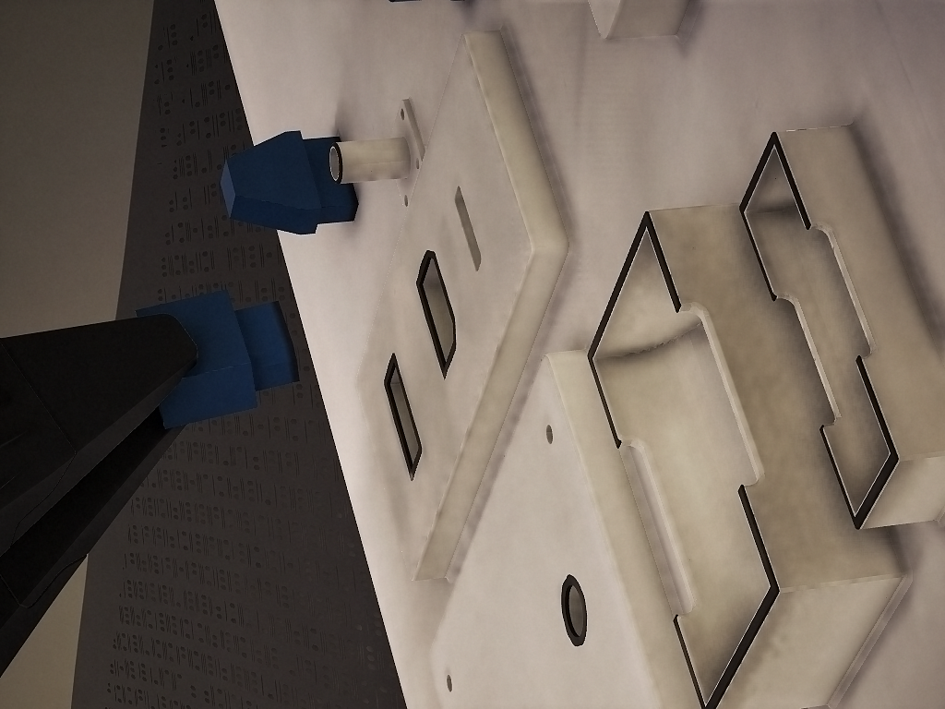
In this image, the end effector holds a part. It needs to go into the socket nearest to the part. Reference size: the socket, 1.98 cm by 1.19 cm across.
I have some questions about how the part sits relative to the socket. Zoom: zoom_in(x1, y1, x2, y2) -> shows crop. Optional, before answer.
zoom_in(60, 150, 490, 580)
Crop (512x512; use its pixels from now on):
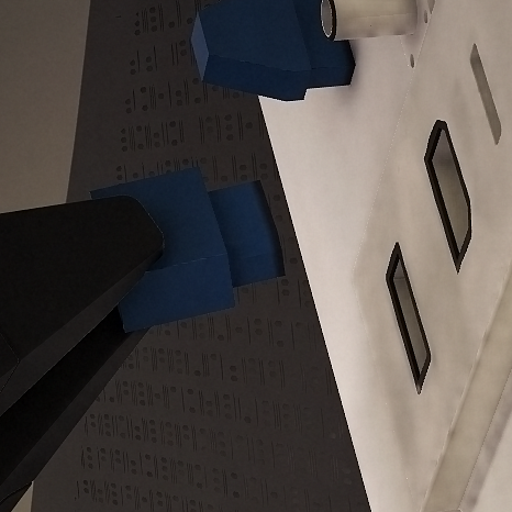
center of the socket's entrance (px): (449, 189)
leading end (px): (271, 223)
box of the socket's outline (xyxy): [427, 118, 471, 261]
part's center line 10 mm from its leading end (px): (209, 237)
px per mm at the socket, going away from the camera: 1.8
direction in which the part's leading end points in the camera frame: [0.96, -0.23, 0.15]
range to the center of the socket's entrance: 62.6 cm
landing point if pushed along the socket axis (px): (445, 205)
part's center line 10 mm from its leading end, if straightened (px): (210, 229)

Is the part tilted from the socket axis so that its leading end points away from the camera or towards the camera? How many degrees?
9 deg towards

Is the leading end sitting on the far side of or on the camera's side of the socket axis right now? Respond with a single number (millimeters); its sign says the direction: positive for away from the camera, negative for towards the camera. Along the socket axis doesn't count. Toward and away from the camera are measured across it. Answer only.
3

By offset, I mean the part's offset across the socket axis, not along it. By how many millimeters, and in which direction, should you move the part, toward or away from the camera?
3 mm toward the camera

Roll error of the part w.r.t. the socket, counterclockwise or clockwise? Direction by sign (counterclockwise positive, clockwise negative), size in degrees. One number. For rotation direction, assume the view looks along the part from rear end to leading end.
15

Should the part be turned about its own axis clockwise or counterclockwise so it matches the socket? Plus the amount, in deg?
15 deg clockwise

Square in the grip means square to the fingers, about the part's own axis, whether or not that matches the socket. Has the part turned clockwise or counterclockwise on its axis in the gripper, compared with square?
counterclockwise
